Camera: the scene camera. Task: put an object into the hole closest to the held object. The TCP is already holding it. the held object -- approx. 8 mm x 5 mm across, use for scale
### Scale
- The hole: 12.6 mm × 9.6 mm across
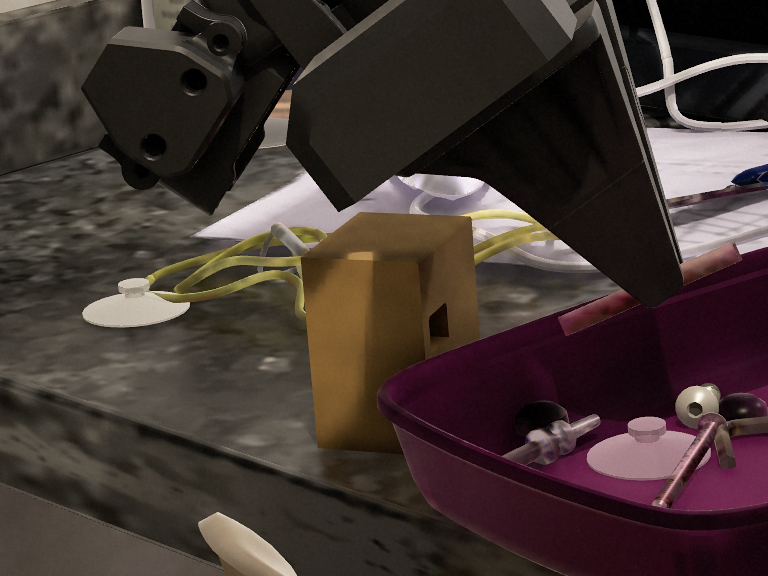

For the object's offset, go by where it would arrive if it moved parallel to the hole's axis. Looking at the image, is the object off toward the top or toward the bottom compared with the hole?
It's off toward the top of the image.
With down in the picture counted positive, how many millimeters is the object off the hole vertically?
-2.1 mm
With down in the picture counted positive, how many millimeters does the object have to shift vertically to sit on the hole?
2.1 mm
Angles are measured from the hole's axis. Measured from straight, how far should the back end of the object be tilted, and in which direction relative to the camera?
8°, toward the camera
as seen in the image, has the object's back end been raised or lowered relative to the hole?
it's been raised.
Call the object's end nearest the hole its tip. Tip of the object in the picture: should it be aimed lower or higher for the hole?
higher
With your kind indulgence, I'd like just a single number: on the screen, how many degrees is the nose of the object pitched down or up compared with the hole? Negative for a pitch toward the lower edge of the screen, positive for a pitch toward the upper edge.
-26°
